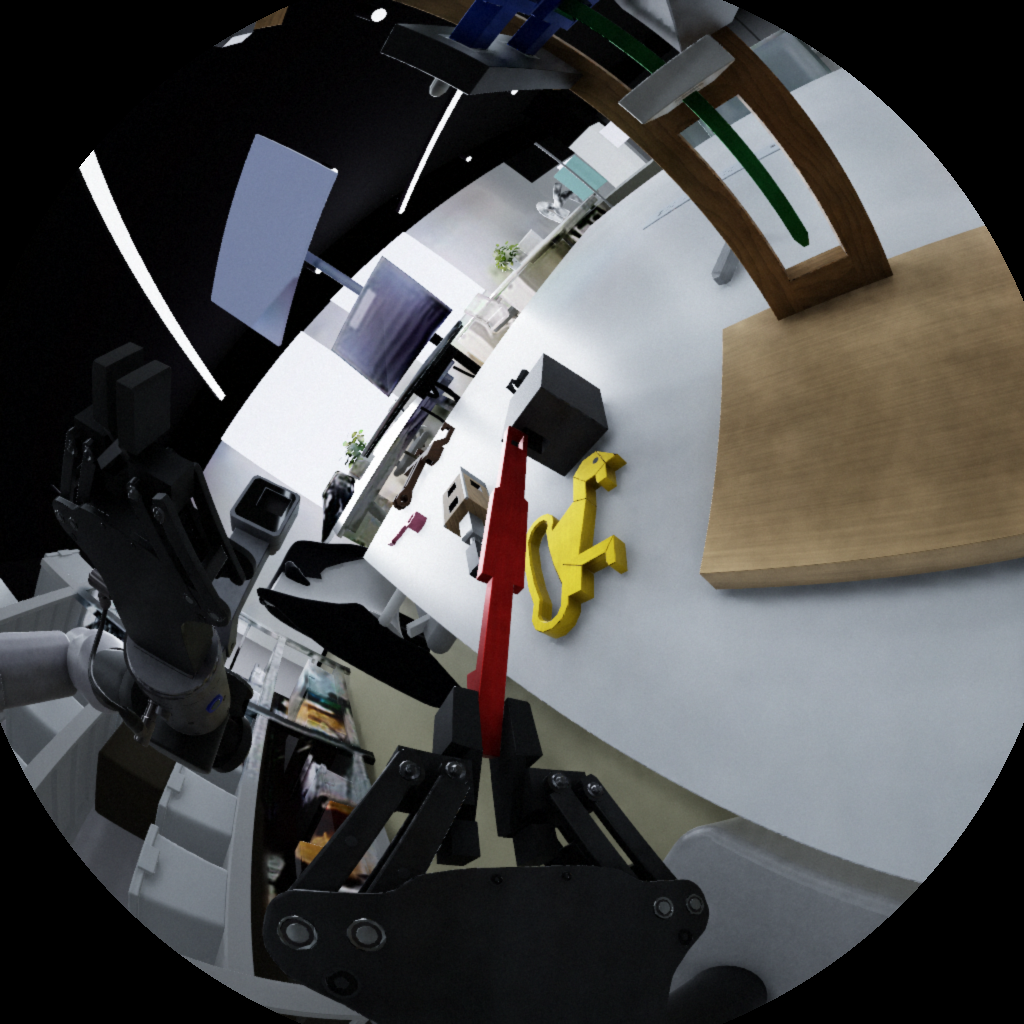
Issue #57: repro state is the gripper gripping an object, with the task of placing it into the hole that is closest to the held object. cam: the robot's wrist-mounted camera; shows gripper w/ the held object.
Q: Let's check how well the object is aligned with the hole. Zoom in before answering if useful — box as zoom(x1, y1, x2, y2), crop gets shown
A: zoom(480, 350, 610, 480)
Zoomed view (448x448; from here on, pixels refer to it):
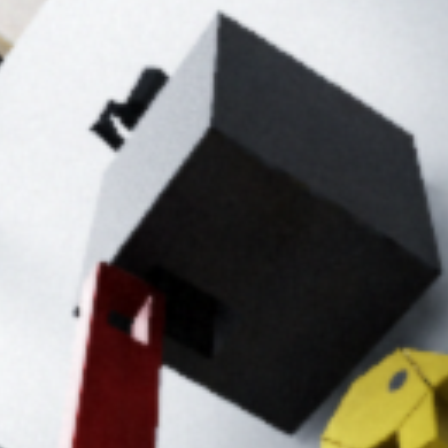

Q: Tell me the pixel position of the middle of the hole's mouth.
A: (183, 312)

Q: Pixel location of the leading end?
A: (126, 277)

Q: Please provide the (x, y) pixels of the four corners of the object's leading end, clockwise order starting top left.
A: (102, 255), (159, 283), (149, 298), (93, 270)

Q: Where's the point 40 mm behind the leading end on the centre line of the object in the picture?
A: (110, 428)

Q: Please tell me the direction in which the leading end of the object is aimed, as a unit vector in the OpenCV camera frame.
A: [0.06, -0.67, 0.74]

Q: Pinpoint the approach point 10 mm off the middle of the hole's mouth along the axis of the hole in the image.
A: (179, 347)

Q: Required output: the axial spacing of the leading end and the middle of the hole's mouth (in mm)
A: 2.0 mm

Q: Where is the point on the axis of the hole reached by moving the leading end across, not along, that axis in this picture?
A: (182, 319)

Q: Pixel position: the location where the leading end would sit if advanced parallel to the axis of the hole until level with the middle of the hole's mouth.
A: (127, 270)

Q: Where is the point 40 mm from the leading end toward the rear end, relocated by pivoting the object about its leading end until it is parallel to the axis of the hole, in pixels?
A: (100, 434)

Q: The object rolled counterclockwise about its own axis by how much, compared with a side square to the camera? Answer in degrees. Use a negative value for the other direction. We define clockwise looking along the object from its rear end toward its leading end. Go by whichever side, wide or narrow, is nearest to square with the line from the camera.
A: -23

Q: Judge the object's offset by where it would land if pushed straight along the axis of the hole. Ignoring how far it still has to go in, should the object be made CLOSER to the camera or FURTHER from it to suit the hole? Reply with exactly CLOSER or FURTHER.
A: FURTHER

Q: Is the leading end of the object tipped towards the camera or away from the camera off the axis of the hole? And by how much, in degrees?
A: away, 2°

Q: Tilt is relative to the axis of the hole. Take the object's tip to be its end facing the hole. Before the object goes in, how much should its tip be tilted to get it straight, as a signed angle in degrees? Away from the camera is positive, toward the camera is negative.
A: -2°

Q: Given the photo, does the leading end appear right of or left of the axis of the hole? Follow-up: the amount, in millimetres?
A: left, 9.7 mm

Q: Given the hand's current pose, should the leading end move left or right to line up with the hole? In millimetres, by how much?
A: right, 9.7 mm
